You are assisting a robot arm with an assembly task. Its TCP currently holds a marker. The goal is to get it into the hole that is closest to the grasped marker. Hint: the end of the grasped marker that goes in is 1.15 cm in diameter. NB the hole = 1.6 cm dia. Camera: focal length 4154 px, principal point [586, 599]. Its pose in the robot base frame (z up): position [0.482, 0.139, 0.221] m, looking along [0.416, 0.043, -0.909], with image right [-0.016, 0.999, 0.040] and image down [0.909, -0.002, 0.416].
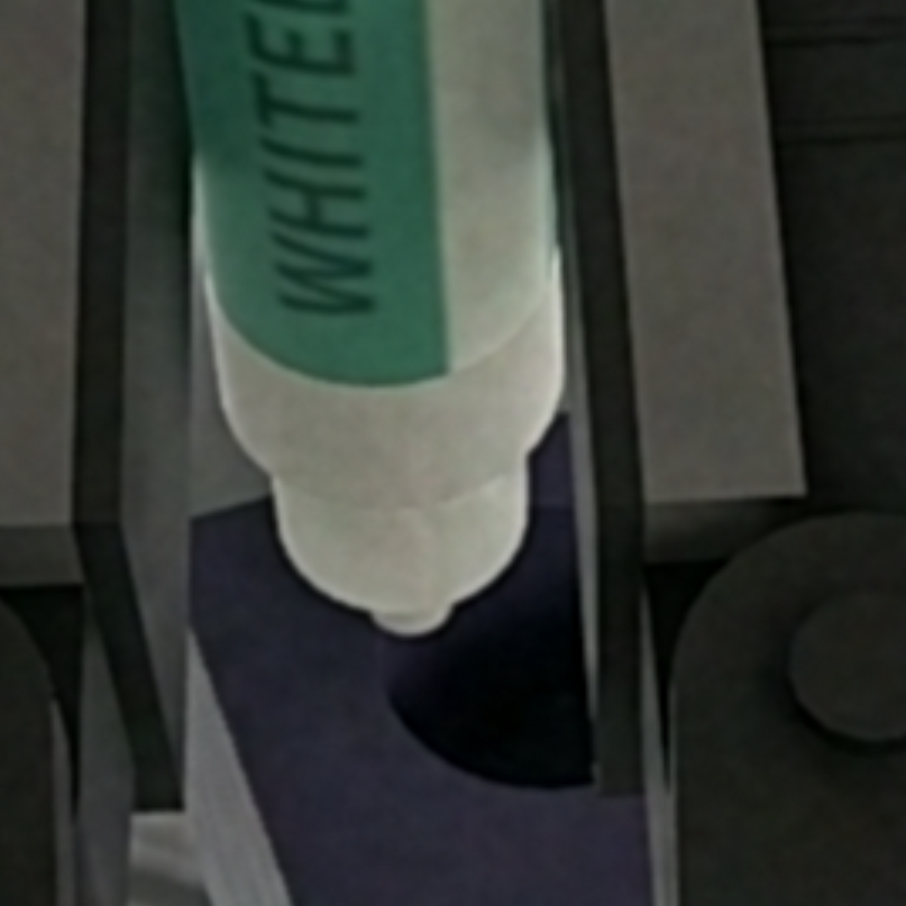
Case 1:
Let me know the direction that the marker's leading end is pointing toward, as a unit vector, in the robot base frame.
[0.86, 0.05, -0.51]

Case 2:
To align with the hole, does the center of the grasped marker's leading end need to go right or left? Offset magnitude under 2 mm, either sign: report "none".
Right

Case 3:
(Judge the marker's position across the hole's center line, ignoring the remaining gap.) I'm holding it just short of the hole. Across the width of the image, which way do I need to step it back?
To the right.

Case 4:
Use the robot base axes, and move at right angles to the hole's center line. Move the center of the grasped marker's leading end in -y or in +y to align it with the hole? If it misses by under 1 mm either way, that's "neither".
+y

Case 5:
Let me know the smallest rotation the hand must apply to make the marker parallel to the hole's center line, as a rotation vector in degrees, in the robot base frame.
[-1, 1, -1]

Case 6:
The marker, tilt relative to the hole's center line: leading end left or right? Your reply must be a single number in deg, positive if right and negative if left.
+1

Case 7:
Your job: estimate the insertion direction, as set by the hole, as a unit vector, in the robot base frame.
[0.85, 0.02, -0.52]

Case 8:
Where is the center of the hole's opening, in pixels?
[545, 644]

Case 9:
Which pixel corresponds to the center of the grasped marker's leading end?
[412, 622]

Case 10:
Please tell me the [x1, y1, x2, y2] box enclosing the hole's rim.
[376, 506, 715, 789]

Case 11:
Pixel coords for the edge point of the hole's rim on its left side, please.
[375, 648]

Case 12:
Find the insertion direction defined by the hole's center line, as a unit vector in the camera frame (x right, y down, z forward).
[-0.01, 0.56, 0.83]

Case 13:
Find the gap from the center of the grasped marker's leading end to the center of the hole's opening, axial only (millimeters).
2 mm

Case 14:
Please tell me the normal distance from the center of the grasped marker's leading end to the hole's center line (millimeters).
6 mm

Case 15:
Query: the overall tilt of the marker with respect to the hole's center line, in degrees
2°
